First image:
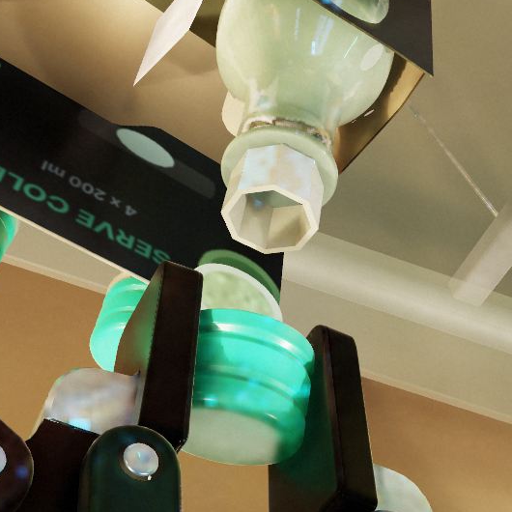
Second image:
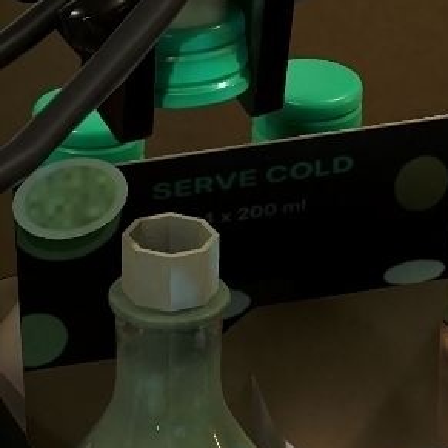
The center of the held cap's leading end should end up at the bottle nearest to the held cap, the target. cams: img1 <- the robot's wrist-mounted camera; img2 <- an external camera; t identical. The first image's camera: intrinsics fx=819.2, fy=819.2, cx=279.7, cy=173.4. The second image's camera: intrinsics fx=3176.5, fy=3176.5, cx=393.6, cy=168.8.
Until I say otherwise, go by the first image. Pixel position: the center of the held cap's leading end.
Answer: [242, 346]
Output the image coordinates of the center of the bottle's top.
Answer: [269, 220]
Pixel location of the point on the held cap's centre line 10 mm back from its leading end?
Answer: [231, 399]
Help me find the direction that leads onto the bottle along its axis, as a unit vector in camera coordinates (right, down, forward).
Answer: [0.13, -0.65, 0.75]
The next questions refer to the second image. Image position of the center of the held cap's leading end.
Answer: [189, 88]
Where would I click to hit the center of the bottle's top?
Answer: [170, 234]
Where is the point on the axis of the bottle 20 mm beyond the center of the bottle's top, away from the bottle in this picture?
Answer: [172, 151]
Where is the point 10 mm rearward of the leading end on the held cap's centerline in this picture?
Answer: [184, 43]
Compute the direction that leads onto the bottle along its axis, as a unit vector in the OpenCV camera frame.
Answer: [-0.05, 0.89, 0.44]
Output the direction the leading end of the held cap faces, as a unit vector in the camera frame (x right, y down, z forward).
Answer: [0.07, 0.94, 0.35]
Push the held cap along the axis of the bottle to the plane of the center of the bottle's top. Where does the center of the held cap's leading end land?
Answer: [186, 241]
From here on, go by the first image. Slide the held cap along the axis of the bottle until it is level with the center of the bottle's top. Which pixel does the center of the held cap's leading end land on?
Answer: [270, 205]
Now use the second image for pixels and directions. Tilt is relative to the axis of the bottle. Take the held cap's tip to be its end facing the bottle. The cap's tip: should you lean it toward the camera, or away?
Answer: away
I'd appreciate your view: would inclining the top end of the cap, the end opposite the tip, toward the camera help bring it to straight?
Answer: Yes
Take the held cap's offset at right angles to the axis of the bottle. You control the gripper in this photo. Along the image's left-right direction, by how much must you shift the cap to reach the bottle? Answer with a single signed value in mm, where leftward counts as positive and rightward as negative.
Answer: +3 mm
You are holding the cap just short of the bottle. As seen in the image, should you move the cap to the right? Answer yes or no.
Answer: No
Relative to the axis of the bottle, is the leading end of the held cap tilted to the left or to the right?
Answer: right
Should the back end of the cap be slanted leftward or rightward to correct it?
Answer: It should be slanted rightward.
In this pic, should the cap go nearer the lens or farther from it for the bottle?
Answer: Farther
